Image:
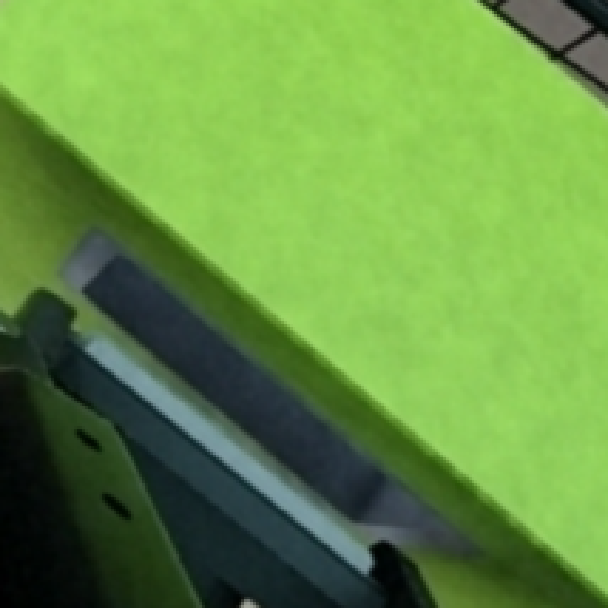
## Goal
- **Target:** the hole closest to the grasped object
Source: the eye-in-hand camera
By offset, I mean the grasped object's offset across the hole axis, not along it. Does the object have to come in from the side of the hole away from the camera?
No
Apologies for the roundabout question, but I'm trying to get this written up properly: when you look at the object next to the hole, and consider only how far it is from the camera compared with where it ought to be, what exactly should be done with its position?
Move it farther from the camera
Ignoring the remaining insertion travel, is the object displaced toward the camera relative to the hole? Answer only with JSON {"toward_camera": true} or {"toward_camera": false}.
{"toward_camera": true}
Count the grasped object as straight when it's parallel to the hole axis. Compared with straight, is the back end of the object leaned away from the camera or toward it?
Away from the camera
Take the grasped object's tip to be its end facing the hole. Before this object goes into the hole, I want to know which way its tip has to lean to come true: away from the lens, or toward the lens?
Away from the lens
